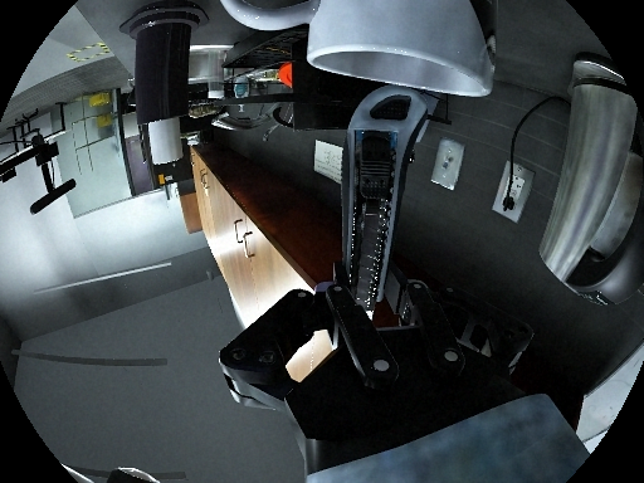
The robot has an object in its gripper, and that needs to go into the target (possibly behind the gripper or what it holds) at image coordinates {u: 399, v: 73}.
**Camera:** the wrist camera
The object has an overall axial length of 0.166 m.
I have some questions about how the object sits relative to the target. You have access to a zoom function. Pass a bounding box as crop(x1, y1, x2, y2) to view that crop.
crop(210, 0, 510, 300)
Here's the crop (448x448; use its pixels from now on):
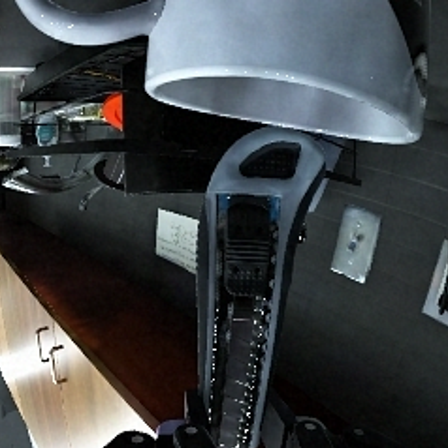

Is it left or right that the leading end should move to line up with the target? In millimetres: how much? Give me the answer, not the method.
0.4 mm right

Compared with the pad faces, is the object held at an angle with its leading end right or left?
Left

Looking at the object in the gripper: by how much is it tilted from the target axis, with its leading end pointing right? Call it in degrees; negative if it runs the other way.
-5

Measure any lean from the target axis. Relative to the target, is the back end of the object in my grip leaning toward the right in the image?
Yes

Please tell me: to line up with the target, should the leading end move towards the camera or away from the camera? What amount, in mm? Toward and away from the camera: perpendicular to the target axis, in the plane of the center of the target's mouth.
Hard to tell from this view: somewhere between 23.0 mm towards and 6.0 mm towards. A closer look or another angle would help.

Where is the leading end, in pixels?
[280, 127]

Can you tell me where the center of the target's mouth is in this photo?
[283, 109]

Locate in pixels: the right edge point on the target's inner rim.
[402, 138]

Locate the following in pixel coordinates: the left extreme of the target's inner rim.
[161, 98]

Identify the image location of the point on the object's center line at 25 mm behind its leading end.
[277, 195]

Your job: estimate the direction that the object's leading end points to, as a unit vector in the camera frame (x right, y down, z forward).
[-0.01, -0.86, -0.51]

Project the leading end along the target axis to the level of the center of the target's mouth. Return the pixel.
[281, 114]
